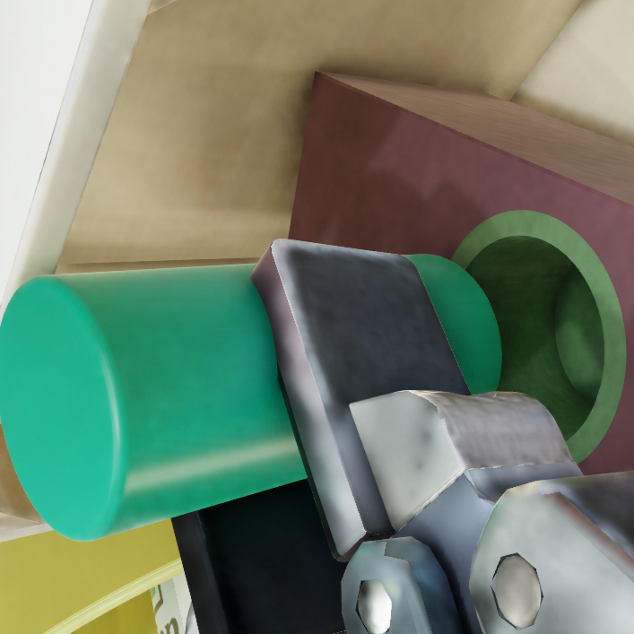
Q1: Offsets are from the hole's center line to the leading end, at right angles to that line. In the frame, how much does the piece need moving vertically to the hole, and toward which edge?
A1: 1.7 mm, toward the bottom edge
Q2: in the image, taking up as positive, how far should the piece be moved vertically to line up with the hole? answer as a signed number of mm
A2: -1.7 mm
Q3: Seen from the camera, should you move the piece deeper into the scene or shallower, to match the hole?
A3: Shallower
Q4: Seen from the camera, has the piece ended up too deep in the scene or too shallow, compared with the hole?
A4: Too deep
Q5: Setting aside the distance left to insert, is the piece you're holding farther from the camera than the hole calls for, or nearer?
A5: Farther
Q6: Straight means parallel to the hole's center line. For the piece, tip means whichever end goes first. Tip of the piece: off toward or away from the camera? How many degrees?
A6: Away, 6°
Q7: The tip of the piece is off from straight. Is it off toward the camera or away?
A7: away
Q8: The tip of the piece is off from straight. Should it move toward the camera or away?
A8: toward
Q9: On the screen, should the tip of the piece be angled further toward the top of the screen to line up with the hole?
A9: No
